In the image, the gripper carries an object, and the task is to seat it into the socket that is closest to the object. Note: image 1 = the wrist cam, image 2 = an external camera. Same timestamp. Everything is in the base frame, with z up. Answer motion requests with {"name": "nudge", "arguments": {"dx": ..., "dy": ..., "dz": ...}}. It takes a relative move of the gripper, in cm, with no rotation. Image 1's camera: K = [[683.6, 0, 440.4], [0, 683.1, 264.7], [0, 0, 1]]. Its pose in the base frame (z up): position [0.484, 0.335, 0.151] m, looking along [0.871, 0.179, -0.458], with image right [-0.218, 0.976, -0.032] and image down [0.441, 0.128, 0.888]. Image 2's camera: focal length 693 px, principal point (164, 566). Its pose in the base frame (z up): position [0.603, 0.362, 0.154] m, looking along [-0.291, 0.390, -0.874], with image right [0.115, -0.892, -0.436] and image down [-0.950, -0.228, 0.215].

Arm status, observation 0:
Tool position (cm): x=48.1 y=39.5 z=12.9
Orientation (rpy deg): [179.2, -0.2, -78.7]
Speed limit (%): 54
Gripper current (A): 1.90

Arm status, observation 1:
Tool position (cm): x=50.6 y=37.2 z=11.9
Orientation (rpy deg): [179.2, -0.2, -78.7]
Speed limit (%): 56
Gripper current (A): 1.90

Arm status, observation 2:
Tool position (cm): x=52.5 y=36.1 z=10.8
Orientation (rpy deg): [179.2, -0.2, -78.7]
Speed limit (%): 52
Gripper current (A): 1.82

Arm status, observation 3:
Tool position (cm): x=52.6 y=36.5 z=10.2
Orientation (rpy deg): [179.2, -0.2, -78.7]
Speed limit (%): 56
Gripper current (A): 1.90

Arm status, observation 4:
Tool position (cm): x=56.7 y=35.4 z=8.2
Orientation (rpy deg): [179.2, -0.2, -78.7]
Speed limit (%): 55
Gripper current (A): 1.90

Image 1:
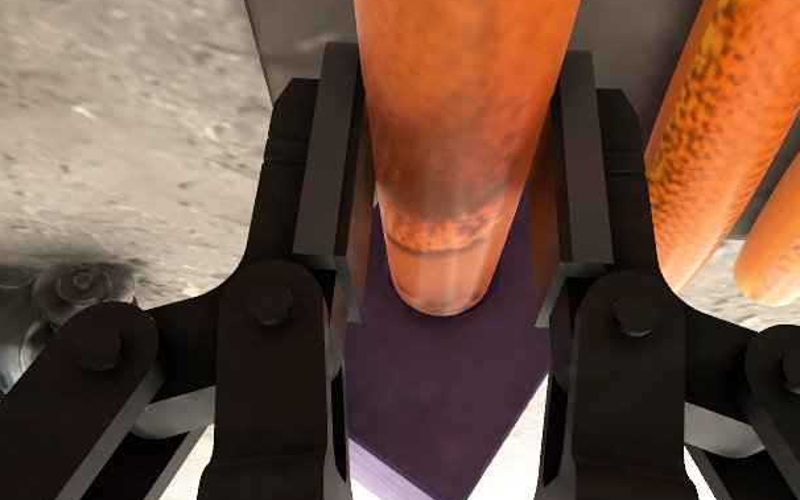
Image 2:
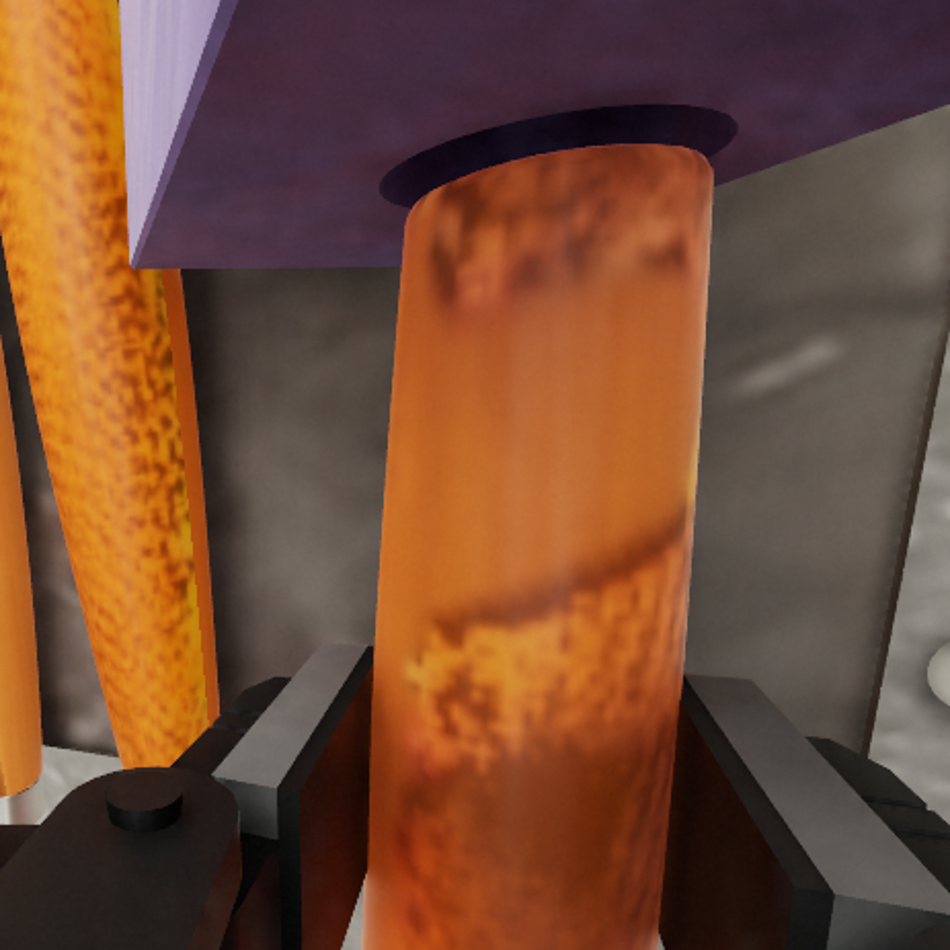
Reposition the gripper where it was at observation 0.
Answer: {"name": "nudge", "arguments": {"dx": -8.6, "dy": 4.1, "dz": 4.7}}
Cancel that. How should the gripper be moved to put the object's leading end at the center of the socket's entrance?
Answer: {"name": "nudge", "arguments": {"dx": 0.2, "dy": 0.1, "dz": -0.4}}
